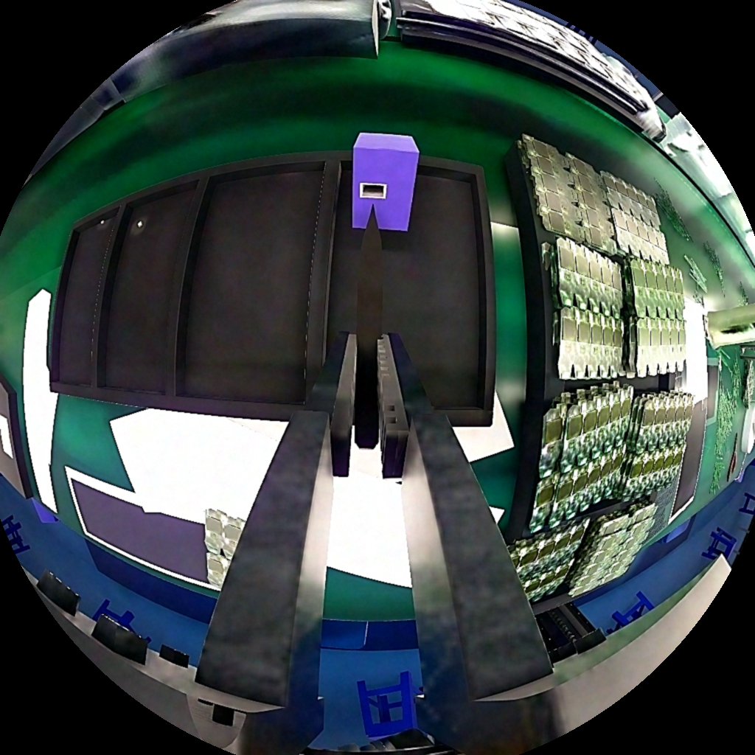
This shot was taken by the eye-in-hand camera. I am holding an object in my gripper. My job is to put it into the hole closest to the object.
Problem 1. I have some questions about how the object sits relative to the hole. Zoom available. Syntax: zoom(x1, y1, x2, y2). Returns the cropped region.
zoom(330, 150, 430, 250)
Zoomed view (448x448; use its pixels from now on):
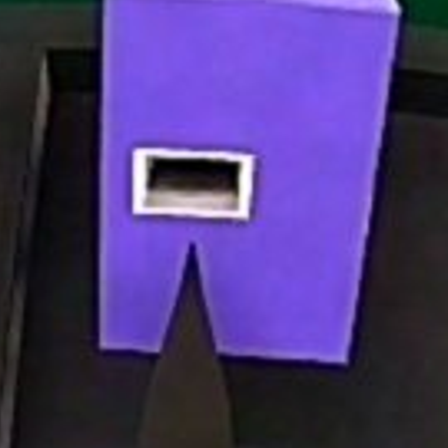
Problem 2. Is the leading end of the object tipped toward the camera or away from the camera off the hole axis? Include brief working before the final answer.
If it were straight, the object would be seen about 25° from end-on
It's seen about 30° from end-on
Its back end leans 30 - 25 = 5° away from the camera, so its leading end points toward the camera
Answer: toward
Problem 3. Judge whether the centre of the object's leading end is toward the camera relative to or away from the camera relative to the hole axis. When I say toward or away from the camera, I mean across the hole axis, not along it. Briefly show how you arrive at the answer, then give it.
Leading end at (192, 247), hole at (192, 183)
Gap along the axis ≈ 2.7 mm
Pushed straight in, it lands at (193, 239)
Its miss has a component of 55.2 px away from the camera
Scale that way ≈ 7.39 px/mm
Offset = 55.2 / 7.39 = 7.5 mm
Answer: away
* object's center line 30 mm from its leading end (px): (183, 393)
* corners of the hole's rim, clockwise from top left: (145, 155), (241, 160), (237, 211), (144, 207)
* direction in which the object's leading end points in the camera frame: [0.02, -0.91, 0.41]
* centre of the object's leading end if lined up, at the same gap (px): (191, 191)
